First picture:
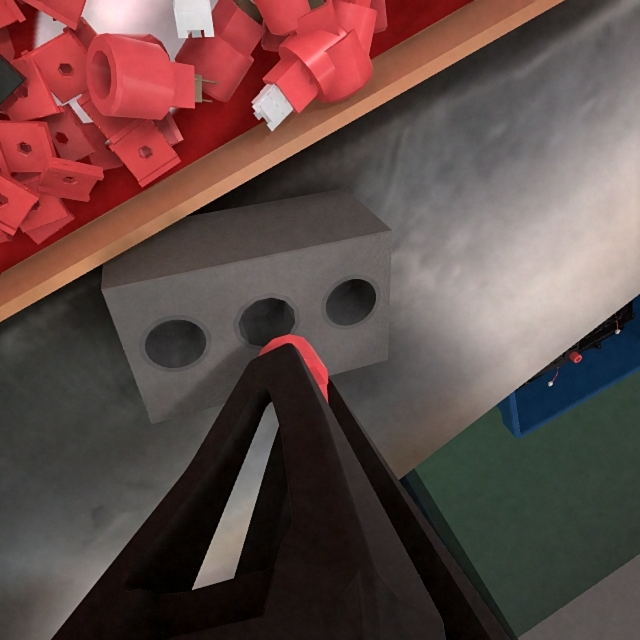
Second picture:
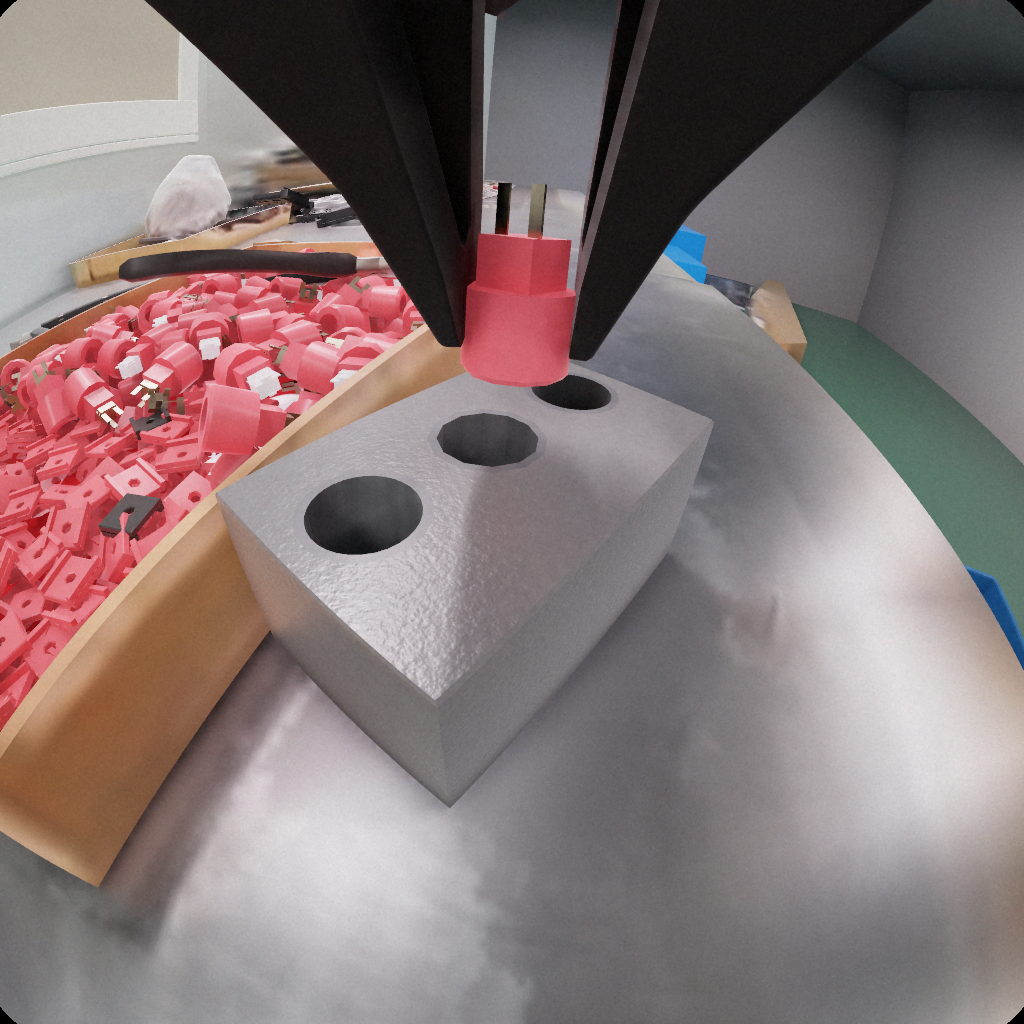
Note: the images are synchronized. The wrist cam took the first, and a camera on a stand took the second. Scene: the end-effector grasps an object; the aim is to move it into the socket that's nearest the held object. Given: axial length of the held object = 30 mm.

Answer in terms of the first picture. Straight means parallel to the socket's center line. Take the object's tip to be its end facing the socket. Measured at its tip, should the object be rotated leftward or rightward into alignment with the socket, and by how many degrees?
Rightward, 4.2°
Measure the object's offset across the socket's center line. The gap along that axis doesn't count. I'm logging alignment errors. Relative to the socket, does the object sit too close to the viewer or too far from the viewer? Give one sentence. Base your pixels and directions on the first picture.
It sits too far from the viewer.
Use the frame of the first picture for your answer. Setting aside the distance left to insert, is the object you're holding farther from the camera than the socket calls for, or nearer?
Farther
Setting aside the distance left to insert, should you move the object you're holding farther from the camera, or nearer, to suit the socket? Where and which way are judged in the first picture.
Nearer
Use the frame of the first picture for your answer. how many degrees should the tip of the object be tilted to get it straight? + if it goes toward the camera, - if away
+2.1°
